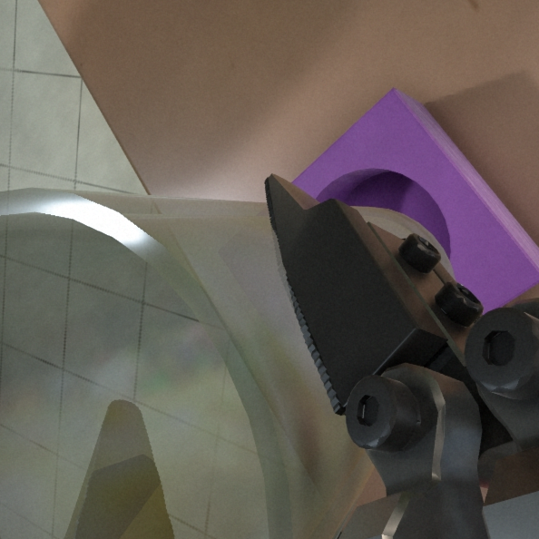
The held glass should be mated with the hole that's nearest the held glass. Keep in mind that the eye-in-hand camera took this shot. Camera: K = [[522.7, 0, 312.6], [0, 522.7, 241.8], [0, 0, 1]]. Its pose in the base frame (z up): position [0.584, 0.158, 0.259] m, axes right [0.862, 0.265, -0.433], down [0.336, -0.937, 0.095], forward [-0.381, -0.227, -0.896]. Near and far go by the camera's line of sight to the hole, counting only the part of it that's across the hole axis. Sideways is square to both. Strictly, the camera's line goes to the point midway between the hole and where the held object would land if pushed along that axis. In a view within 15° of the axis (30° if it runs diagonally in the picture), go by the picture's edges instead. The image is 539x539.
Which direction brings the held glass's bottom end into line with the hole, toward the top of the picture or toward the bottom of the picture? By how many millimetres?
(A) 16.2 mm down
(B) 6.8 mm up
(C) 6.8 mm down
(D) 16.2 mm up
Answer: D

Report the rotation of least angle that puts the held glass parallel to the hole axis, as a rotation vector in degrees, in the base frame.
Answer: [1, -1, 0]

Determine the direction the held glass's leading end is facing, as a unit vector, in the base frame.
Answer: [-0.02, -0.02, -1.00]

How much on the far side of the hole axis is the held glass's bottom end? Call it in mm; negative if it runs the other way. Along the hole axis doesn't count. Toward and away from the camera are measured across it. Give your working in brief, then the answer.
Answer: Leading end at (370, 292), hole at (371, 247)
Gap along the axis ≈ 33.7 mm
Pushed straight in, it lands at (396, 277)
Its miss has a component of 11.5 px to the near side
Scale that way ≈ 2.23 px/mm
Offset = 11.5 / 2.23 = 5.2 mm
=> -5.2

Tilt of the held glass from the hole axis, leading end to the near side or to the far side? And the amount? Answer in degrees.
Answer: far side, 2°

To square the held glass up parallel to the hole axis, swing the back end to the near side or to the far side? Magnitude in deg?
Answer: far side, 2°
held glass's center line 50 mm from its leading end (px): (313, 322)
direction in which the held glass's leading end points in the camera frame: [0.41, -0.08, 0.91]
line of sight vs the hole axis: 20°
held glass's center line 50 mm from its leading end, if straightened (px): (309, 325)
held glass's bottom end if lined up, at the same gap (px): (341, 256)
